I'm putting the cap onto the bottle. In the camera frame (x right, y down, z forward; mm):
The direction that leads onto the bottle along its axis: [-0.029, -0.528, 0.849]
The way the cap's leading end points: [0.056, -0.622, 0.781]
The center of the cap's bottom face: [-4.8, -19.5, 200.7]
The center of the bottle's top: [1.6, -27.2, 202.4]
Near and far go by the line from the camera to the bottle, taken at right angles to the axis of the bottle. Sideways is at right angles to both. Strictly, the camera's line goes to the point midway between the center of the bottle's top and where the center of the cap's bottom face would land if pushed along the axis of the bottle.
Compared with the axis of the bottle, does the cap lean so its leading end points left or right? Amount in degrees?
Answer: 5° right
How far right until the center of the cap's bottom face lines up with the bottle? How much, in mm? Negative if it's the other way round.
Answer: 6.7
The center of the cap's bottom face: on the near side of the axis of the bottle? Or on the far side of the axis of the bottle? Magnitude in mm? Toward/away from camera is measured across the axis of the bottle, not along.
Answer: 5.3 mm to the far side
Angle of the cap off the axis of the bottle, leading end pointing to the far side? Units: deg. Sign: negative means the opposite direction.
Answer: -6
